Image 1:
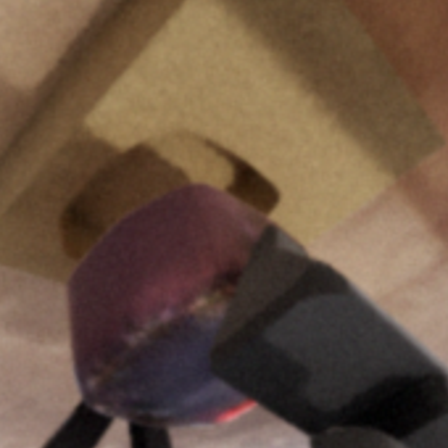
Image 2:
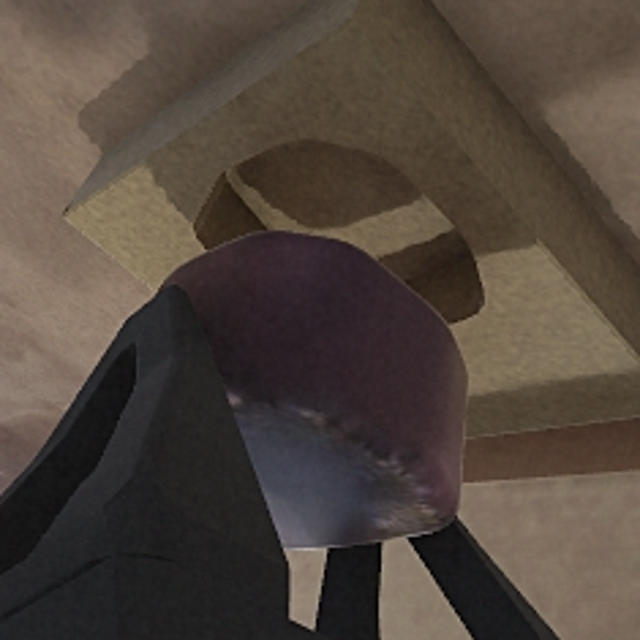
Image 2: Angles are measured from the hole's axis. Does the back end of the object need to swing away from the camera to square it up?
Yes
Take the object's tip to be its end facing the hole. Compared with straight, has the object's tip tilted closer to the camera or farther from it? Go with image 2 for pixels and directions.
Farther from the camera.
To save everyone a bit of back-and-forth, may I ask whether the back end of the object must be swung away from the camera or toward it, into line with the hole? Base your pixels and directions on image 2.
Away
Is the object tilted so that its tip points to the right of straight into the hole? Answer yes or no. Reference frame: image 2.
no
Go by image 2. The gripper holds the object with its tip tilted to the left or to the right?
The tip is tilted to the left.
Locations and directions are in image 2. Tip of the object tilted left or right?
Left
